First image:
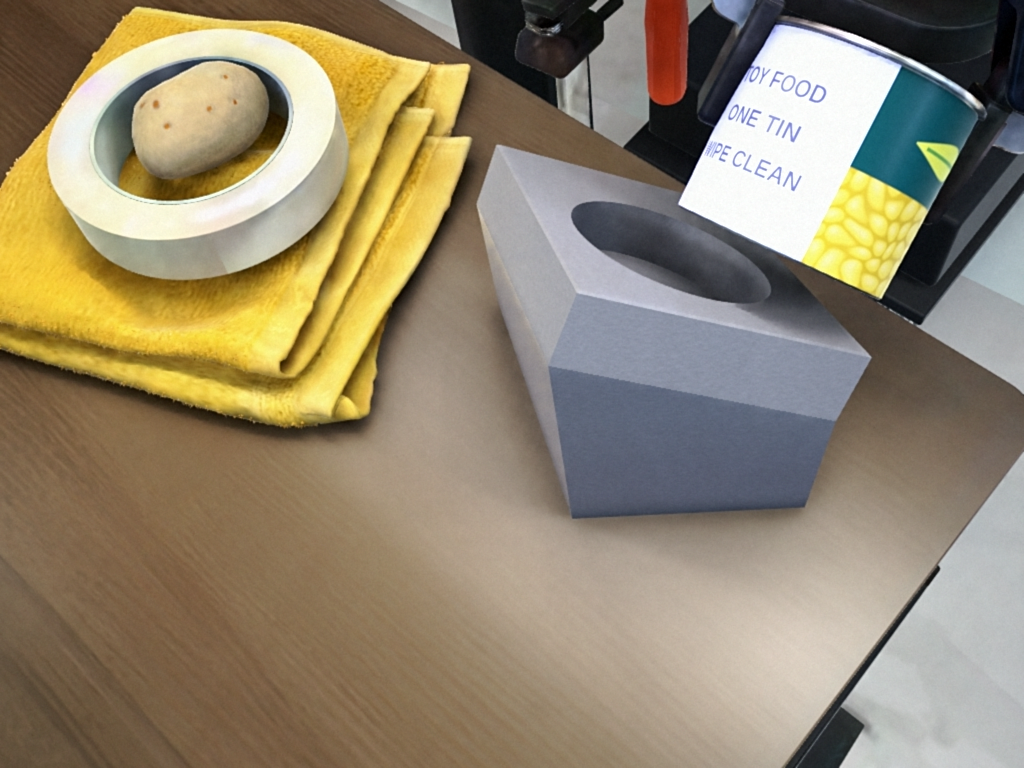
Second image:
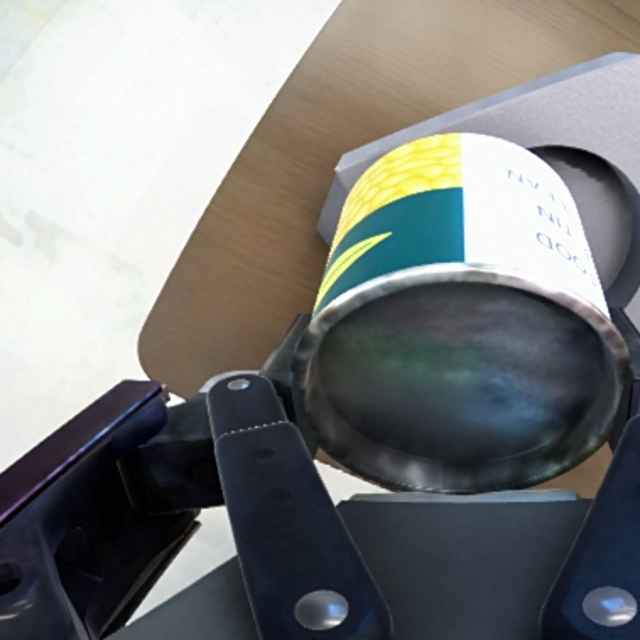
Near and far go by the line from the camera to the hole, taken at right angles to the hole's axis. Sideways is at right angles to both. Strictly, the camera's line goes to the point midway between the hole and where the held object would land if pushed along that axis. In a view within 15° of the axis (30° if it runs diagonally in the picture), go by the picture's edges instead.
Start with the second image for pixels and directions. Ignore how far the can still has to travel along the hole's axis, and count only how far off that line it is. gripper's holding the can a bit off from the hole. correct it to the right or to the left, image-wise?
to the right
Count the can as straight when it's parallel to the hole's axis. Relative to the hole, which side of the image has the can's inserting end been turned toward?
Right
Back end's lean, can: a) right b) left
b
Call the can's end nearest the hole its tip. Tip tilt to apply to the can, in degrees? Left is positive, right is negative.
+9.9°
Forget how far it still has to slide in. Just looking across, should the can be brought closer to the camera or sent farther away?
farther away
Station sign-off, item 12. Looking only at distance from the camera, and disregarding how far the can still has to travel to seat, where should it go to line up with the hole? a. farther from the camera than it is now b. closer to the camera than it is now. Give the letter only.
a
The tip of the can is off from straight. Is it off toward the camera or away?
toward
